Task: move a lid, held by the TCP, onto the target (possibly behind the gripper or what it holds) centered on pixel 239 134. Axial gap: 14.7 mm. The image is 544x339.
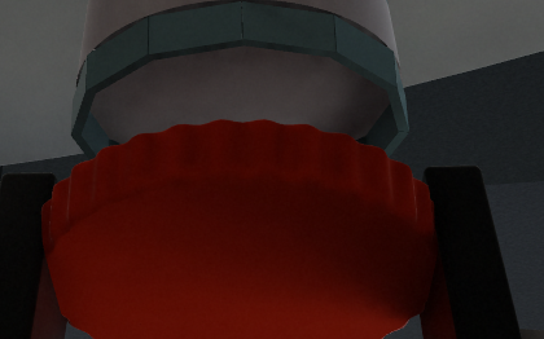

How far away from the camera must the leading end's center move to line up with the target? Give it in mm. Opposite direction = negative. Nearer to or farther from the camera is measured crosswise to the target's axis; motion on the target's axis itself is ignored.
-0.3
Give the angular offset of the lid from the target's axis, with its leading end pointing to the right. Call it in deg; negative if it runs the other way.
0
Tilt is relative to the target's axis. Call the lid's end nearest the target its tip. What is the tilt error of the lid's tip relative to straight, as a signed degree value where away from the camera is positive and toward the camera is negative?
+6°
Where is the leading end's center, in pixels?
[238, 232]
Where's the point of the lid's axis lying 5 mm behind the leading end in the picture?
[238, 266]
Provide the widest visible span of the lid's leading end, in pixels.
401
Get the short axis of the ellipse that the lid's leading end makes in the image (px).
207
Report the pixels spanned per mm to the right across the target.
7.3
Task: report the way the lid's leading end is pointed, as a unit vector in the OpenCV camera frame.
[0.02, -0.81, 0.58]
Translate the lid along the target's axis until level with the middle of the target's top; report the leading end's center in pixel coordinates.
[235, 135]
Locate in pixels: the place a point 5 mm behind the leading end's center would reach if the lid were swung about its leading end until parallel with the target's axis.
[238, 268]
